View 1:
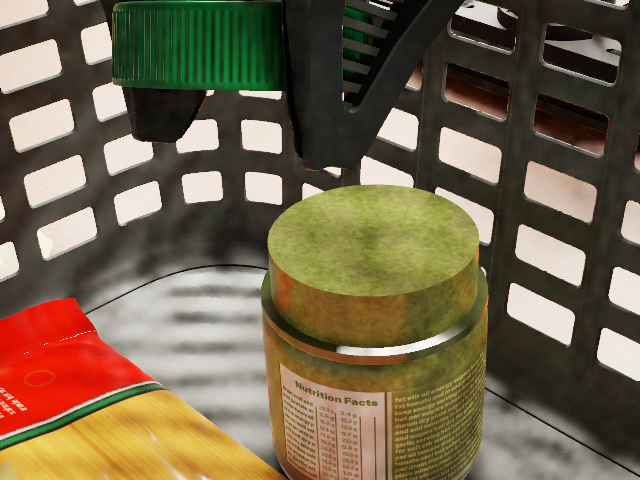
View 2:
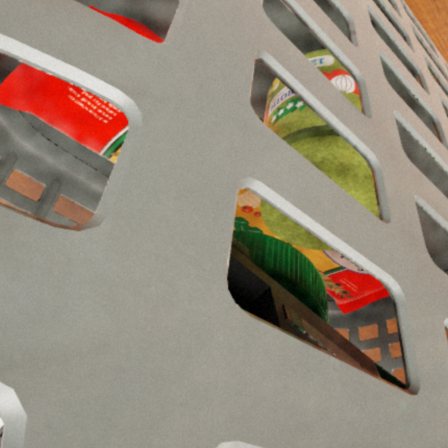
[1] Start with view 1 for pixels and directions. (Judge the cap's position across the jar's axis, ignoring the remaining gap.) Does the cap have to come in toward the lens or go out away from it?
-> in
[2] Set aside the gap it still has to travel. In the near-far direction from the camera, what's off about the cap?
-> It's too far from the camera.
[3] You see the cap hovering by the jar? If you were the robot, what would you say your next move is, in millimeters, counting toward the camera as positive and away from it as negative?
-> +1 mm
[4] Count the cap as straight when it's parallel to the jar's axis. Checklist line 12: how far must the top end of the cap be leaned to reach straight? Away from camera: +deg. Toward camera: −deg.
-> -21.6°
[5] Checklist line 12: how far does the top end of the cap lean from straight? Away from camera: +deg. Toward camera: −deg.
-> 21.6°
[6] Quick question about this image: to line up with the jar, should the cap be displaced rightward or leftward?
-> It should be displaced rightward.
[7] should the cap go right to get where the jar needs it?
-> yes
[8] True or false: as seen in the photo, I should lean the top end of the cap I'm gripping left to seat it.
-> True
